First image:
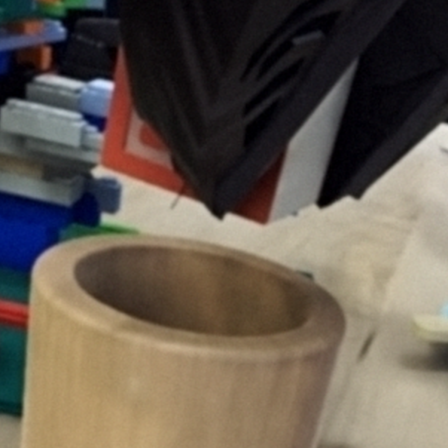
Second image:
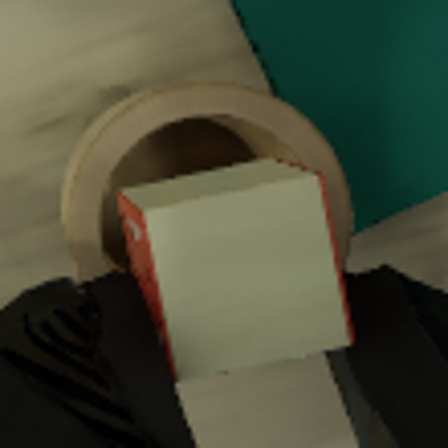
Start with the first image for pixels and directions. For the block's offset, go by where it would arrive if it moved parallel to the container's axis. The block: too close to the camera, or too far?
Too close
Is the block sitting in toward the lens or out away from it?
in
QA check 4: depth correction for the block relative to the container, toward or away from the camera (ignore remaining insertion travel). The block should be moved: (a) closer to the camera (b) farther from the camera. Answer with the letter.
b
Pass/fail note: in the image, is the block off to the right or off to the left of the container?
Off to the right
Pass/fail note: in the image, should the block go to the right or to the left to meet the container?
To the left
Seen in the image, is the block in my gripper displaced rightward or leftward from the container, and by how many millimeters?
Rightward, 0.8 mm
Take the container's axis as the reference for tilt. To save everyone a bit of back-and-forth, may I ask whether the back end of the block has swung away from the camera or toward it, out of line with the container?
Away
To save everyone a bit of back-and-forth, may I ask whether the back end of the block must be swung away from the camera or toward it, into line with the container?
Toward
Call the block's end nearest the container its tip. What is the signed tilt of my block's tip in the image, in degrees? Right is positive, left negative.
-4°
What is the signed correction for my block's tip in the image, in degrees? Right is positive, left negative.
4°
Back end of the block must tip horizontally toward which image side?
Left
